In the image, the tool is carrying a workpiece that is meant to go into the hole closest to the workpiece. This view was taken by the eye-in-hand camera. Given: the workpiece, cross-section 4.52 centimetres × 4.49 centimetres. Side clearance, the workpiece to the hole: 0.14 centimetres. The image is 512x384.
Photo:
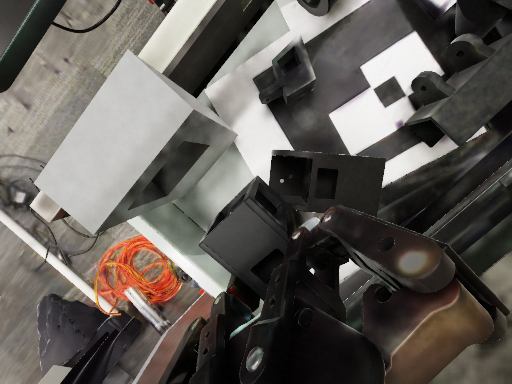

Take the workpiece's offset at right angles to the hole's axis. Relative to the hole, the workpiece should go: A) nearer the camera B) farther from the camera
A

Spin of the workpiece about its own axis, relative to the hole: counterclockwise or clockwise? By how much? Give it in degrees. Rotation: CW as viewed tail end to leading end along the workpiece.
Counterclockwise, 9 degrees

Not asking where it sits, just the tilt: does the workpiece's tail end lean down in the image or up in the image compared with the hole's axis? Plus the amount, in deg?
0 degrees

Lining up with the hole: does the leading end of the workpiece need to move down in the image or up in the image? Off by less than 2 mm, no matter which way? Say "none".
Down

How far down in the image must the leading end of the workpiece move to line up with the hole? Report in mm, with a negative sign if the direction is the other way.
8

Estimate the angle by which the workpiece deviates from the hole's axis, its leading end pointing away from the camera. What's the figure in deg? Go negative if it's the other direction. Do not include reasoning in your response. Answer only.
-7

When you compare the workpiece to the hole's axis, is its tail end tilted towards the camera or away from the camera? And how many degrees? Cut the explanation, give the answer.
Away, 7 degrees

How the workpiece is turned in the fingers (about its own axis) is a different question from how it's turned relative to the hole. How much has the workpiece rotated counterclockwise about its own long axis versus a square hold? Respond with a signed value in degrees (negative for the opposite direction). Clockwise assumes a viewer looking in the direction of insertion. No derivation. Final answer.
1

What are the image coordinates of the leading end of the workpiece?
[230, 206]

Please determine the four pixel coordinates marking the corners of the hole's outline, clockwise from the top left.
[183, 140], [210, 145], [167, 195], [126, 210]

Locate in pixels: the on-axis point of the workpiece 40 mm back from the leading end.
[273, 246]

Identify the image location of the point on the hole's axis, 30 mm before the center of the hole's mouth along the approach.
[211, 206]

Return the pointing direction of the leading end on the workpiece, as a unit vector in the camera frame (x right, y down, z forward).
[-0.72, -0.68, -0.15]

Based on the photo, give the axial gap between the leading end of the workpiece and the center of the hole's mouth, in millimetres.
38 mm

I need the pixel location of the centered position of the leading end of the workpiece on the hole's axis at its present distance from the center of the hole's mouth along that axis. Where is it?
[221, 216]

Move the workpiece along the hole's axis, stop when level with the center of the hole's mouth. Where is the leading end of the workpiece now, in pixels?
[185, 166]

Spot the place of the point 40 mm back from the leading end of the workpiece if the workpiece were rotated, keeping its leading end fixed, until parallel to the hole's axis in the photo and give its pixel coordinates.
[275, 247]
